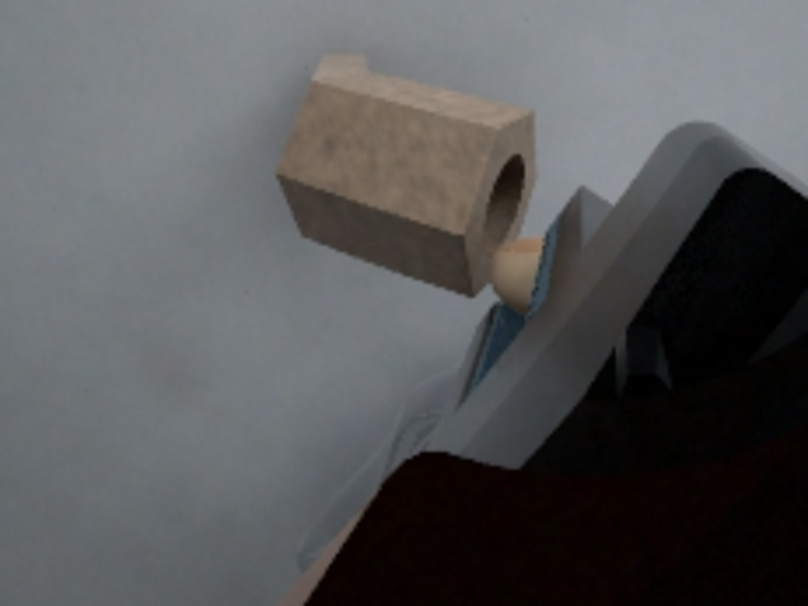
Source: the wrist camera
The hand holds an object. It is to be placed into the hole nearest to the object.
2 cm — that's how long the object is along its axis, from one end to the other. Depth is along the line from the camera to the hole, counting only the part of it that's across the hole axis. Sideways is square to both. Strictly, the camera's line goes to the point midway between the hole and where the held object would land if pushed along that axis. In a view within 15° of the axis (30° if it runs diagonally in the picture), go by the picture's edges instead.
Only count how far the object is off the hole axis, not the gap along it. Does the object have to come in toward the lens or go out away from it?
out
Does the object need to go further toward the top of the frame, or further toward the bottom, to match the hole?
Further toward the top
